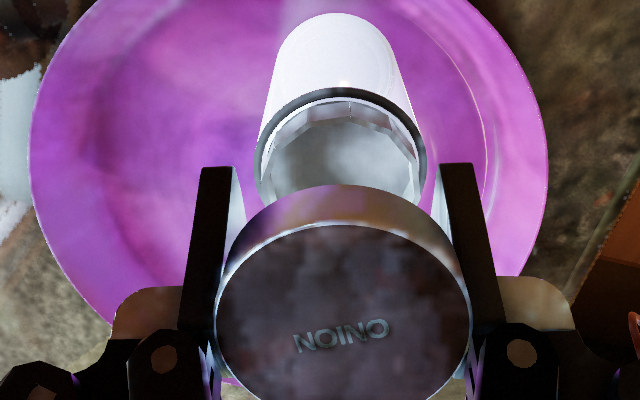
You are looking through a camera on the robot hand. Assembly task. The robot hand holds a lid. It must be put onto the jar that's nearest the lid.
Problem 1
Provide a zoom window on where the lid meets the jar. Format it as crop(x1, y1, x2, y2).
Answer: crop(180, 10, 570, 400)
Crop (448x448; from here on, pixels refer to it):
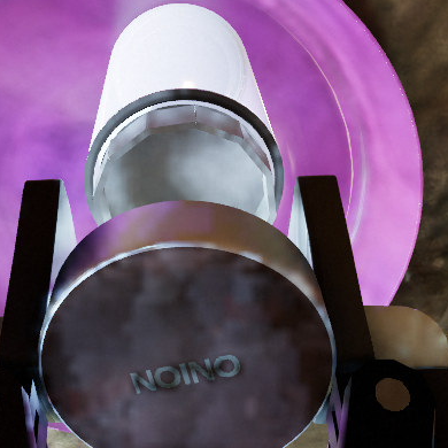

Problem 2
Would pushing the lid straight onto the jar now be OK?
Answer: Yes. It's lined up and straight, so push it straight on.
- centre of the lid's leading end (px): (185, 320)
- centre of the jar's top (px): (184, 208)
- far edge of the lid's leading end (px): (190, 421)
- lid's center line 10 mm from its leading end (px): (185, 360)
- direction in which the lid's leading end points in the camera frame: [0.03, -0.47, 0.88]
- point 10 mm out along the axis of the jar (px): (185, 232)
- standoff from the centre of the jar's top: 36.5 mm
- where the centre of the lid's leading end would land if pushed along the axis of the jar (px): (181, 211)
